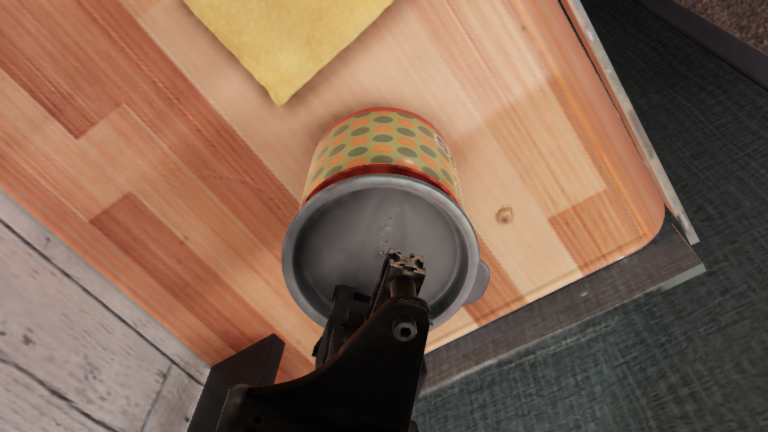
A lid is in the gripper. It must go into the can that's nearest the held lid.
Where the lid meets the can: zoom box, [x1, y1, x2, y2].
[180, 10, 510, 340]
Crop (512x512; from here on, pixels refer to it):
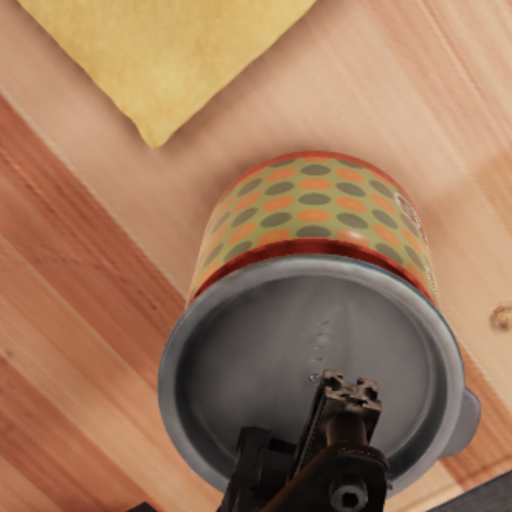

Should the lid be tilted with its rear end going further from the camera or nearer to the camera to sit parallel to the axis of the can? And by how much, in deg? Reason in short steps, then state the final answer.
If it were straight, the lid would be seen about 35° from end-on
It's seen about 32° from end-on
Its rear end leans 35 - 32 = 3° nearer to the camera, so its leading end points further from the camera
Answer: 3° further

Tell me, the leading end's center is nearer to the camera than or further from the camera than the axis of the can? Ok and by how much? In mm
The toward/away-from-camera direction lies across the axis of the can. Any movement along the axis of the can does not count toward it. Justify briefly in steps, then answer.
Leading end at [311, 381], can at [312, 359]
Gap along the axis ≈ 12.8 mm
Pushed straight in, it lands at [312, 349]
Its miss has a component of 10.2 px nearer to the camera
Scale that way ≈ 3.55 px/mm
Offset = 10.2 / 3.55 = 2.9 mm
Answer: 2.9 mm nearer

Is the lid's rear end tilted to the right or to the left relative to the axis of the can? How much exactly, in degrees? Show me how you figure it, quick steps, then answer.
Leading end at [311, 381]
10 mm back along its center line: [311, 406]
If it were straight, that would be at [310, 408]
The difference has a component of 1.1 px to the right
At about 4.72 px/mm, that's 1.1 / 4.72 = 0.2 mm
Its rear end leans asin(0.2 / 10) = 1° that way, so its leading end points to the left
Answer: 1° right
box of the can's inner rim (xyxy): [182, 243, 443, 459]
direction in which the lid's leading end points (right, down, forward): [-0.01, -0.47, 0.88]
